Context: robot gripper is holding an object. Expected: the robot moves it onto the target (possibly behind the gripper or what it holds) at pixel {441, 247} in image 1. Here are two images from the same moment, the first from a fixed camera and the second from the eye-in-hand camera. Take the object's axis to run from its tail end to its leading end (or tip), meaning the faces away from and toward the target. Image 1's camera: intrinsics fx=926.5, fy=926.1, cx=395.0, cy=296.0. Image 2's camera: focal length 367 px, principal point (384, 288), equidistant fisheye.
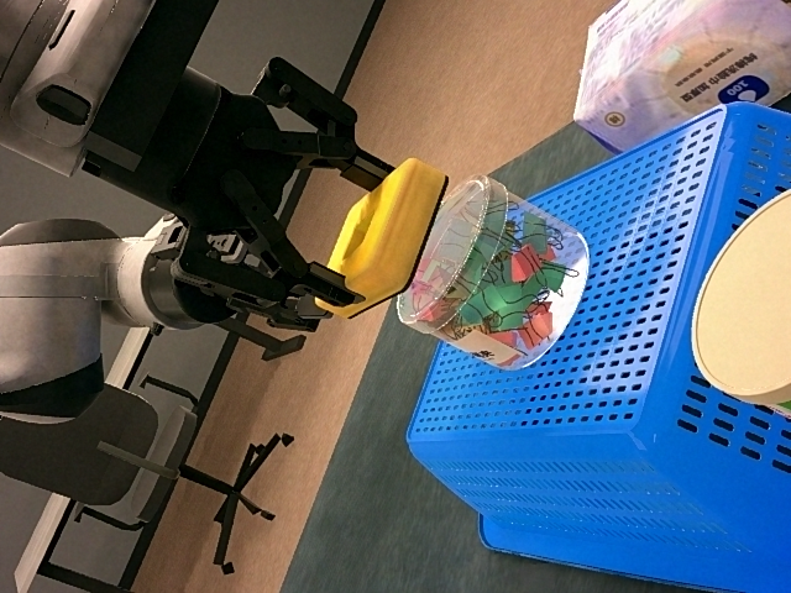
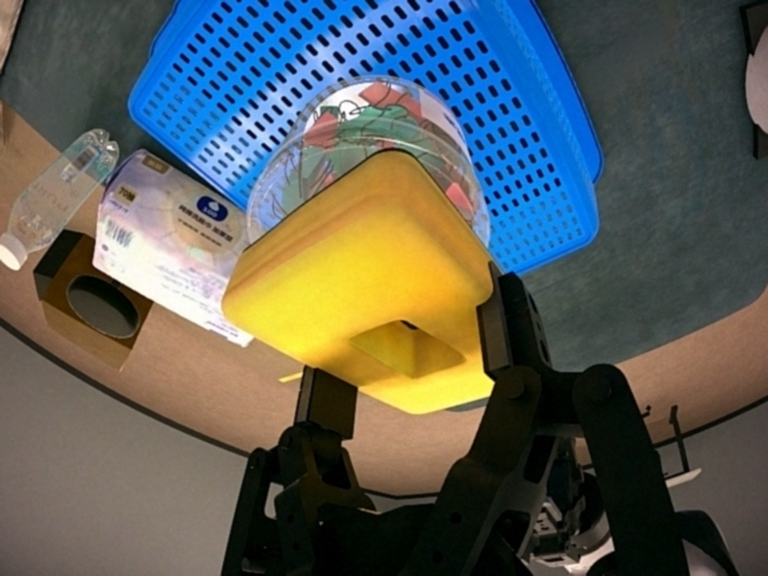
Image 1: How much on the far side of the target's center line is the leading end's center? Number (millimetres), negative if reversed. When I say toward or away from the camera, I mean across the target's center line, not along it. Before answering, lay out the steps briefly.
Image 1: leading end at (396, 252), target at (441, 247)
Image 2: leading end at (408, 296), target at (365, 244)
Let g be the gap along the axis, d the offset away from image 1's camera, and s the offset downward in image 1
s ≈ 14.7 mm
In image 1 it looks 22.1 mm out along the axis: 0.95 g + 0.32 d = 22.1
In image 2 it looks 17.0 mm out along the axis: 0.68 g + 0.67 d - 0.29 s = 17.0
Solving: g = 19.1 mm, d = 12.3 mm
Answer: 12.3
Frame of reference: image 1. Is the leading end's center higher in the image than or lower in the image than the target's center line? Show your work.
Leading end at (396, 252), target at (441, 247)
Gap along the axis ≈ 19.4 mm
Pushed straight on, it lands at (423, 267)
Its miss has a component of 25.0 px down in the image
Scale that way ≈ 1.69 px/mm
Offset = 25.0 / 1.69 = 14.8 mm
Answer: Lower
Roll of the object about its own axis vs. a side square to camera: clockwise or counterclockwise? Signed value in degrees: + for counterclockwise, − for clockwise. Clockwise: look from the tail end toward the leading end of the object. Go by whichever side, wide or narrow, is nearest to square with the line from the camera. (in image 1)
20
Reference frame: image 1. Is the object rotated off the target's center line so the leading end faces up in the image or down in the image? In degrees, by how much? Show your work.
Leading end at (396, 252)
20 mm back along its center line: (366, 238)
If it were straight, that would be at (367, 237)
The difference has a component of 1.0 px down in the image
At about 1.71 px/mm, that's 1.0 / 1.71 = 0.6 mm
Its tail end leans asin(0.6 / 20) = 2° that way, so its leading end points up in the image
Answer: 2° up
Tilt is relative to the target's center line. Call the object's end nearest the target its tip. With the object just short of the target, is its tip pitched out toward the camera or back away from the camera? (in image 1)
Out toward the camera
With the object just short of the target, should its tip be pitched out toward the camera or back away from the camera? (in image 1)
Back away from the camera
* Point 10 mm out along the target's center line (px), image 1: (426, 240)
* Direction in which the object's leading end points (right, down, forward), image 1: [0.88, 0.41, 0.25]
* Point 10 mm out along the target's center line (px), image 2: (363, 262)
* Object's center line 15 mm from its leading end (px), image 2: (409, 330)
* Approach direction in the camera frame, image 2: [0.05, -0.76, 0.65]
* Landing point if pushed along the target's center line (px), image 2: (408, 259)
